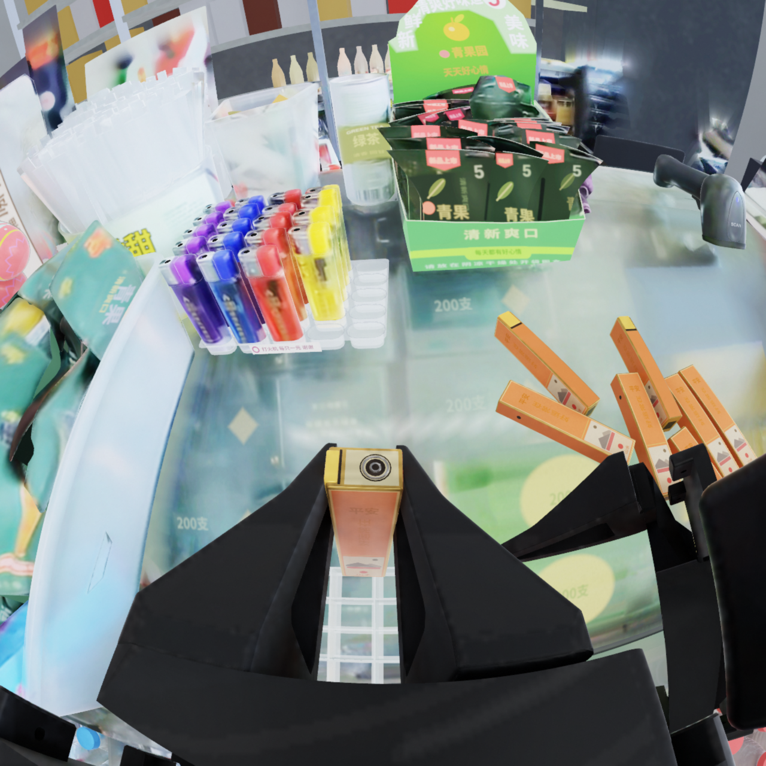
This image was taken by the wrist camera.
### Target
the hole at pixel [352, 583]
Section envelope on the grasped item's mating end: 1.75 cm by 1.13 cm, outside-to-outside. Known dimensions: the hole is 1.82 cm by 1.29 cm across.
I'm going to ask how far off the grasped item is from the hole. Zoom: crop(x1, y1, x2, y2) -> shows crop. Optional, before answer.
crop(290, 490, 440, 640)
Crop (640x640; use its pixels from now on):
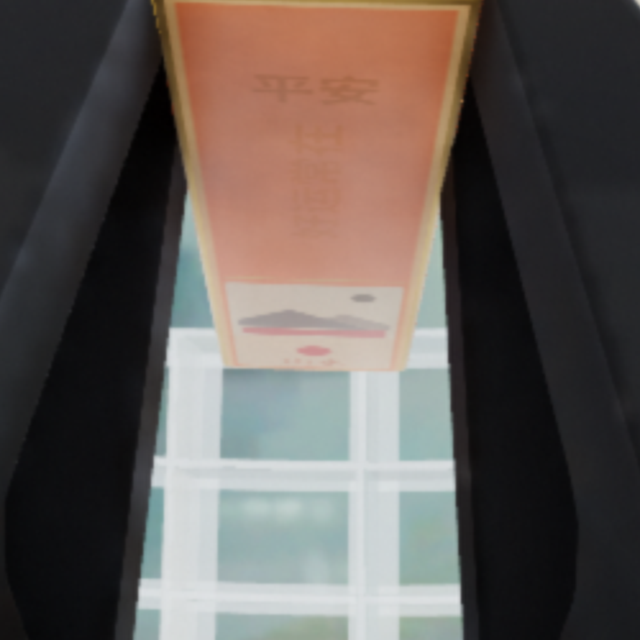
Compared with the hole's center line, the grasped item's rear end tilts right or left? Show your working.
Leading end at (315, 316)
50 mm back along its center line: (316, 123)
If it were straight, that would be at (223, 188)
The difference has a component of 89.9 px right
At about 14.43 px/mm, that's 89.9 / 14.43 = 6.2 mm
Its rear end leans asin(6.2 / 50) = 7° that way, so its leading end points left
Answer: Right
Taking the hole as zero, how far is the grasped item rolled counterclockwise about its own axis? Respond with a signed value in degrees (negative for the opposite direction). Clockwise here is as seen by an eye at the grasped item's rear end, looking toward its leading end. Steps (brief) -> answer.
Across its leading end, its midline runs from (223, 313) to (407, 318)
Matched to the hole, that would run from (223, 314) to (407, 316)
So it's rolled about 1° clockwise
Answer: -1
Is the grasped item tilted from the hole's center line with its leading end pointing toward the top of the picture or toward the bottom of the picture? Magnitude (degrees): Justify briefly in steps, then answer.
Leading end at (315, 316)
50 mm back along its center line: (316, 123)
If it were straight, that would be at (223, 188)
The difference has a component of 67.4 px toward the top of the picture
At about 13.75 px/mm, that's 67.4 / 13.75 = 4.9 mm
Its rear end leans asin(4.9 / 50) = 6° that way, so its leading end points toward the bottom of the picture
Answer: Down, 6°
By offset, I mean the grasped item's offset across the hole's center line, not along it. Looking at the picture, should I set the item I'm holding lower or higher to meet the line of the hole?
lower
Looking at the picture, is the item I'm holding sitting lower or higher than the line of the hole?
higher
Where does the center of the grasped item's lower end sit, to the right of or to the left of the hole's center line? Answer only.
Right
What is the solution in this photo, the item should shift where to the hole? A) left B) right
A
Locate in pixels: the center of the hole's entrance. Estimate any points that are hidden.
(266, 399)
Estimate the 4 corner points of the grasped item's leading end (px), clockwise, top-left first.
(226, 258), (407, 264), (407, 373), (221, 368)
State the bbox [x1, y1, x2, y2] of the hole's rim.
[176, 337, 356, 460]
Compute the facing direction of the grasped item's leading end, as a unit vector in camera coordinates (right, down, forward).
[-0.04, 0.67, 0.74]
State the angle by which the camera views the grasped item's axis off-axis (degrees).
16°
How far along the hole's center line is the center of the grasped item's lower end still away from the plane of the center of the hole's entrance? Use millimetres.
Unclear from nearly end-on: about 1 to 20 mm. A look from the side would help.
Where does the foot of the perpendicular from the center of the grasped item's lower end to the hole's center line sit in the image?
(247, 384)
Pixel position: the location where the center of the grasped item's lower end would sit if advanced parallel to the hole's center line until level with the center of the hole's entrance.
(329, 336)
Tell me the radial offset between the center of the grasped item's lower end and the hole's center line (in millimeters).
9.3 mm
